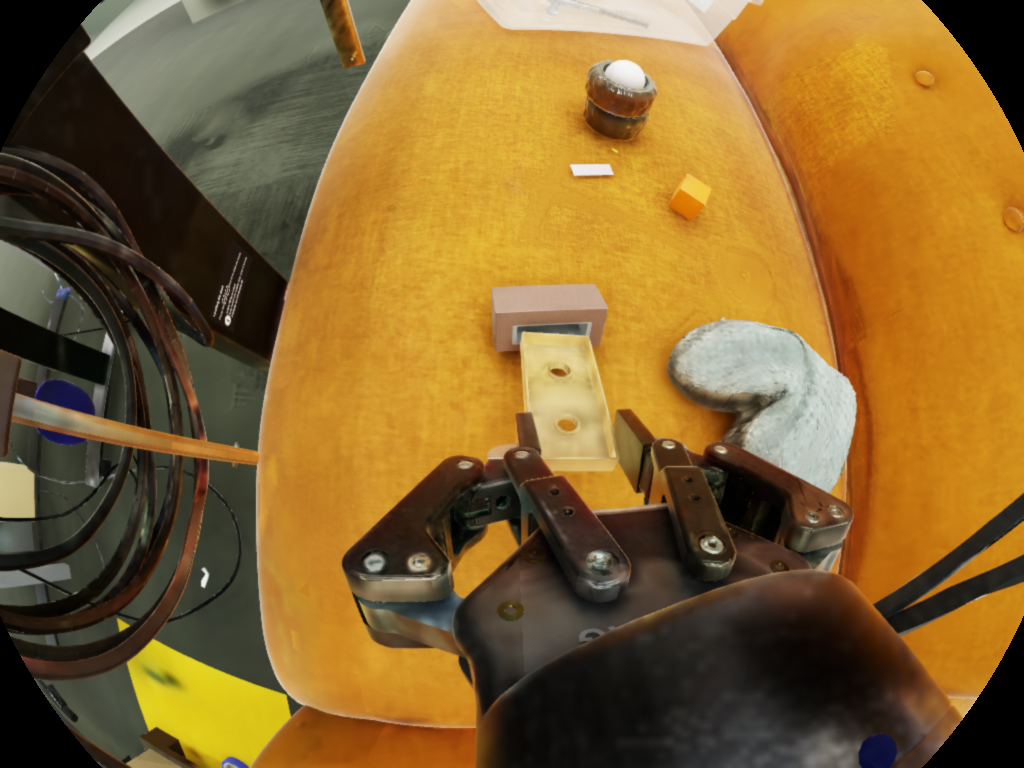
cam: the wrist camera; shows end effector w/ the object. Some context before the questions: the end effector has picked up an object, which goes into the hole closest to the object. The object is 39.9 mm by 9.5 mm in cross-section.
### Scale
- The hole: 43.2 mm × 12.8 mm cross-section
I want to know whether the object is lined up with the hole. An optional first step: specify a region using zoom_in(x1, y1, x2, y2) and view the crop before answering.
zoom_in(440, 270, 700, 530)
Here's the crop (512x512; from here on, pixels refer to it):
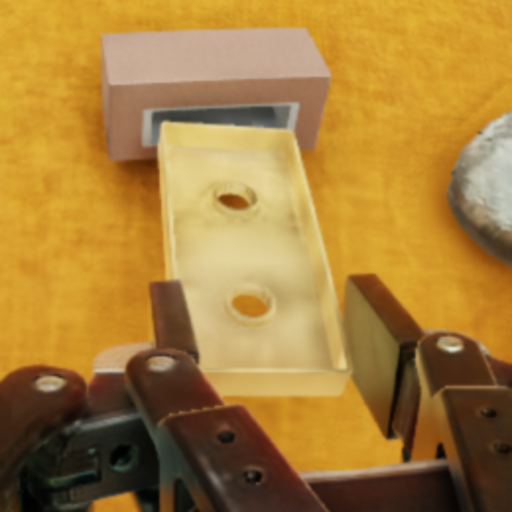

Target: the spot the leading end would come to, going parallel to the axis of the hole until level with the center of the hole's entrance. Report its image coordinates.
(220, 120)

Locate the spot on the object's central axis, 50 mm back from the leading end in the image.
(245, 261)

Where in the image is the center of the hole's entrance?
(221, 124)

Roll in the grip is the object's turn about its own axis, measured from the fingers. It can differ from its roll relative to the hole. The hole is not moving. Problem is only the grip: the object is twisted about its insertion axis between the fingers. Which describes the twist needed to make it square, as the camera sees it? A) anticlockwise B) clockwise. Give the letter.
A

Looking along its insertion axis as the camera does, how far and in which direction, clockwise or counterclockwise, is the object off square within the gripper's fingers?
It's 4° clockwise off square in the fingers.

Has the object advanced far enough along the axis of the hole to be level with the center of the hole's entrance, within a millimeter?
No

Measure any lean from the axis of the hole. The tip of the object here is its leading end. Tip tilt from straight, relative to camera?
3° away from the camera.

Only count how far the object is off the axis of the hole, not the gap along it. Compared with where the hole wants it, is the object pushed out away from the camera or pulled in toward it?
Pulled in

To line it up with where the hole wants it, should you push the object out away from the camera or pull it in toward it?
Push out

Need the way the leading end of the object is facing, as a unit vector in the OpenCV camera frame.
[-0.02, -0.70, 0.71]

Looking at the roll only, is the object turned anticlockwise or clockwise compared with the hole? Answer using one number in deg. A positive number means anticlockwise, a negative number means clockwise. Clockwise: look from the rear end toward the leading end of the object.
-3

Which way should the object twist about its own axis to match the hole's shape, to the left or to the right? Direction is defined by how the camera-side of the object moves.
Left

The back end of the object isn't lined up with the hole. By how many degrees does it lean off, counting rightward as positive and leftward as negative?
-5°

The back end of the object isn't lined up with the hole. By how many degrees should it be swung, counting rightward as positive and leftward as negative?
+5°

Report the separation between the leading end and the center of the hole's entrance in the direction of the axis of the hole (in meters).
0.008 m

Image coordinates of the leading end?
(225, 137)

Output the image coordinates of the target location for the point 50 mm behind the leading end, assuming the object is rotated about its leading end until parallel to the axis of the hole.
(265, 263)
